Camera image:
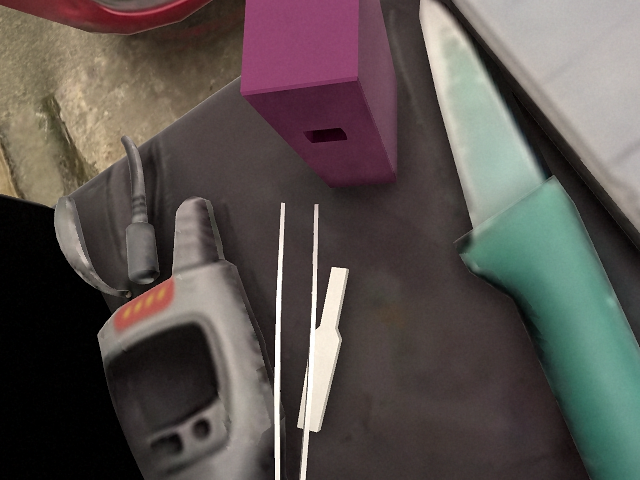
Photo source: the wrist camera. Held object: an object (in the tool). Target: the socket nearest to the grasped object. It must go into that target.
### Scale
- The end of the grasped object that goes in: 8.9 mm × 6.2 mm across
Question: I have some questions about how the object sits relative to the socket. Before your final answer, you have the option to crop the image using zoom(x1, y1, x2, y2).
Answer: zoom(180, 90, 410, 320)
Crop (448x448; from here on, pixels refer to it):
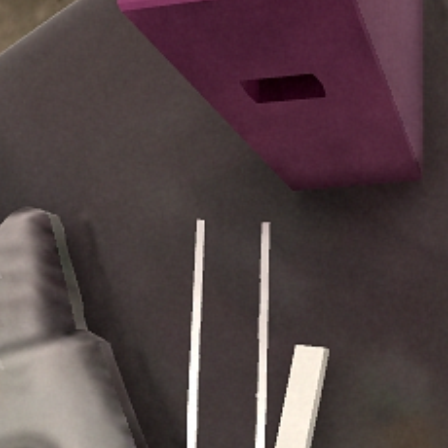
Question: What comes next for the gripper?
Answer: Swing the object's rear end 14° to the far side, pivoting on its leading end. Roll it 20° counterclockwise, as seen from its rear end. Move the object 5.8 mm right. Then guide it straight in.
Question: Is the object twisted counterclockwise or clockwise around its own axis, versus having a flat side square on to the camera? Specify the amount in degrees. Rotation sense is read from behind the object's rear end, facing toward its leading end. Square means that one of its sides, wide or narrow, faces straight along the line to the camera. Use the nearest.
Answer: 0°
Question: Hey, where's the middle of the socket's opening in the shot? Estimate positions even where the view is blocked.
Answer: (283, 89)
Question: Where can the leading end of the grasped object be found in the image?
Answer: (233, 223)
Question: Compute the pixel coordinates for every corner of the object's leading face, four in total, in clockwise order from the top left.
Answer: (197, 219), (269, 222), (268, 226), (197, 223)
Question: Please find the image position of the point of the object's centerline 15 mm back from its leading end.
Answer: (229, 337)
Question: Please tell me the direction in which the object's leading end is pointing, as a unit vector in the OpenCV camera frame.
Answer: [0.01, -0.92, 0.38]
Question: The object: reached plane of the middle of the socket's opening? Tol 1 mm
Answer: no
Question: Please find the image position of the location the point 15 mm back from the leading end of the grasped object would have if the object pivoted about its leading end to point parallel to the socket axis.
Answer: (229, 344)
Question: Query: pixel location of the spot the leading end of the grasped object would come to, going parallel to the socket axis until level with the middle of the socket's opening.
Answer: (238, 88)
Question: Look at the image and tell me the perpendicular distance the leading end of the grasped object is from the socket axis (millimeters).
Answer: 5.8
